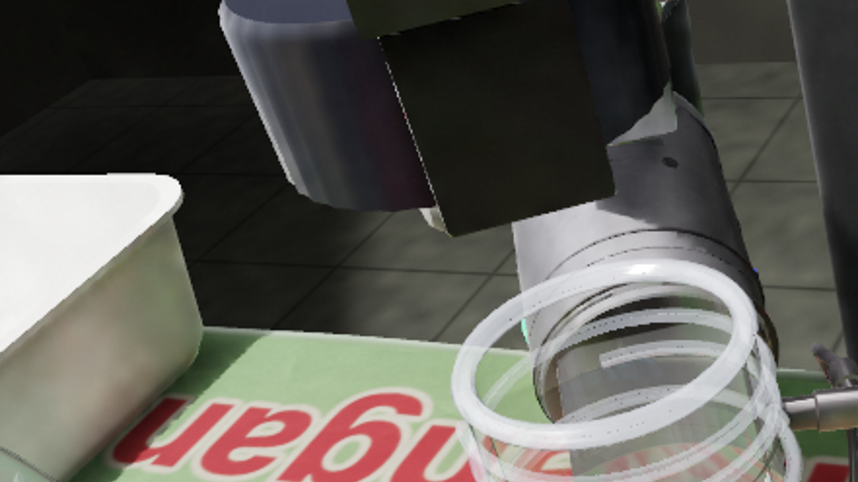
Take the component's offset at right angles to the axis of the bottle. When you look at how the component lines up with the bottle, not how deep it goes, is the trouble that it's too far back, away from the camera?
Yes

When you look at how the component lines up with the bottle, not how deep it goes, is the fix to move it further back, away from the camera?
No

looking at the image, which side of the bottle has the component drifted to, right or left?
left

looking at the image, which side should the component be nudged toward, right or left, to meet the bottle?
right

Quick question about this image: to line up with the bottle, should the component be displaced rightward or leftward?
It should be displaced rightward.
